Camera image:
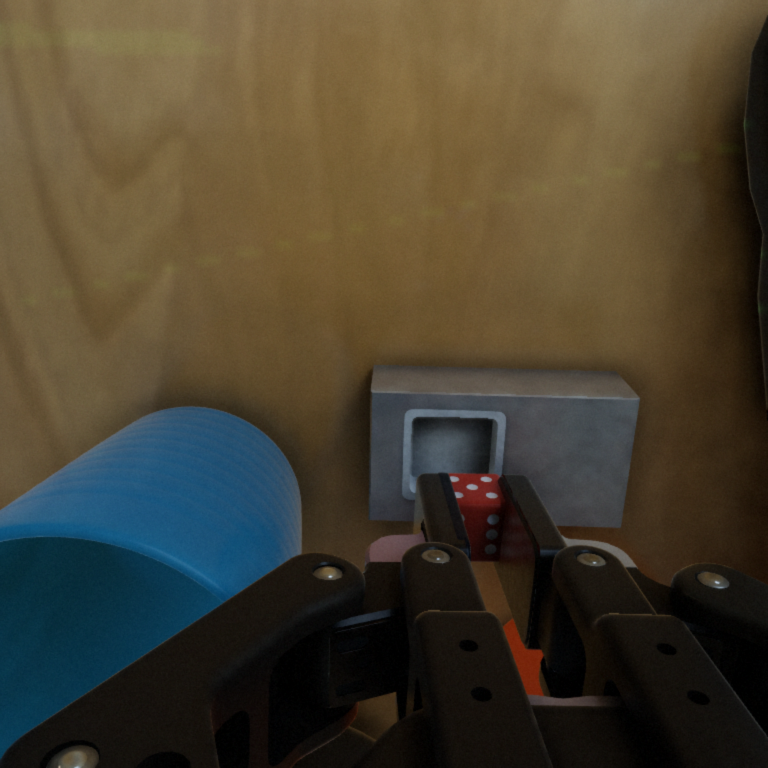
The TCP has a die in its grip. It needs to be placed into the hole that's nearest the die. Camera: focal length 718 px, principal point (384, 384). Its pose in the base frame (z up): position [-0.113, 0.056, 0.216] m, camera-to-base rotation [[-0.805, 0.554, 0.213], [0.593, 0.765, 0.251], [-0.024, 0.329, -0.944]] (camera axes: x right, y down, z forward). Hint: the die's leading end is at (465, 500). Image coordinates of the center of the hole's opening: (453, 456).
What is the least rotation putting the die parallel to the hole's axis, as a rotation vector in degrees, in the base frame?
[2, 2, 0]
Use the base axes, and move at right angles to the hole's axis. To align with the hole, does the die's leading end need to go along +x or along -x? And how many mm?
2 mm -x
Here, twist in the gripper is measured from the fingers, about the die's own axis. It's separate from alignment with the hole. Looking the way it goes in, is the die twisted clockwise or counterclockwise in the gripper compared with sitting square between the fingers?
It's twisted counterclockwise in the gripper.
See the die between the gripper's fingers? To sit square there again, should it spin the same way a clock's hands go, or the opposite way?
It should spin the same way as a clock's hands, by 1.8°.
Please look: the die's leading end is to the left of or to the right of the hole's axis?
Right
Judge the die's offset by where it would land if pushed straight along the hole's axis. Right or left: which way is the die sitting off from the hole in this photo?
right
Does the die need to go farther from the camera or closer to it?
Closer to the camera, by 7 mm.
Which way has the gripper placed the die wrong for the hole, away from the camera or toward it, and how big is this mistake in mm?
Away from the camera, 7 mm.
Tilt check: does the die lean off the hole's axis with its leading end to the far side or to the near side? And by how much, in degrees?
1.4° to the near side
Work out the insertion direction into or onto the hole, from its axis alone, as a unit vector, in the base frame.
[0.00, 0.00, -1.00]
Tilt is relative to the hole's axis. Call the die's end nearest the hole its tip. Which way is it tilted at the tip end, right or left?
left
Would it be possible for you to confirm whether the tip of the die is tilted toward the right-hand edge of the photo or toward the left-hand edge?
It is tilted toward the left-hand edge.
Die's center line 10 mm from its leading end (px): (471, 521)
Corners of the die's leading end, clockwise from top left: (435, 471), (499, 472), (494, 527), (432, 527)
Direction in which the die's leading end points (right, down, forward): [-0.03, -0.34, 0.94]
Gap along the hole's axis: 10 mm
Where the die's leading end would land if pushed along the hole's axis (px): (462, 480)
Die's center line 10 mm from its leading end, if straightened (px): (469, 521)
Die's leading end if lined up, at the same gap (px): (455, 474)
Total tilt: 3.0°
